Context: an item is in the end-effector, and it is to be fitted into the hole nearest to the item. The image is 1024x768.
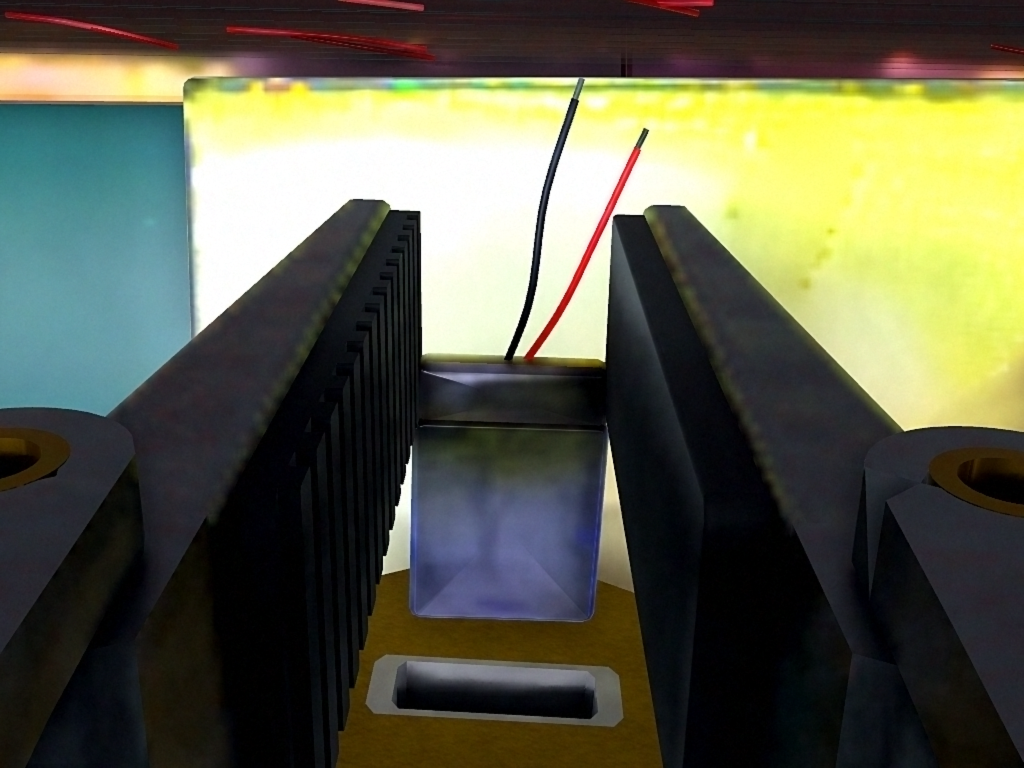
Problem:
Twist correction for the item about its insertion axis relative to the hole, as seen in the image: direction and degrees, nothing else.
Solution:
clockwise 2°
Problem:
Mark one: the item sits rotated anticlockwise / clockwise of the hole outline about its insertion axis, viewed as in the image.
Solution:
anticlockwise
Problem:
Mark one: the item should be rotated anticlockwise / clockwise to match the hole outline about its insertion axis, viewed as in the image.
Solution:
clockwise
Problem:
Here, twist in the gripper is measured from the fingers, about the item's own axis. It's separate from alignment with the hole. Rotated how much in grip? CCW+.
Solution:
+2°
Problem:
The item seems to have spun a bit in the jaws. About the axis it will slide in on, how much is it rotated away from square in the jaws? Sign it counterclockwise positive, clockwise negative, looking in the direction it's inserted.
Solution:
2°
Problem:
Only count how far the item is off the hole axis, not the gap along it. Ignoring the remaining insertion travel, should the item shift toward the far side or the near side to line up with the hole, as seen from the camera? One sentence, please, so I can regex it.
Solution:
It should shift toward the far side.
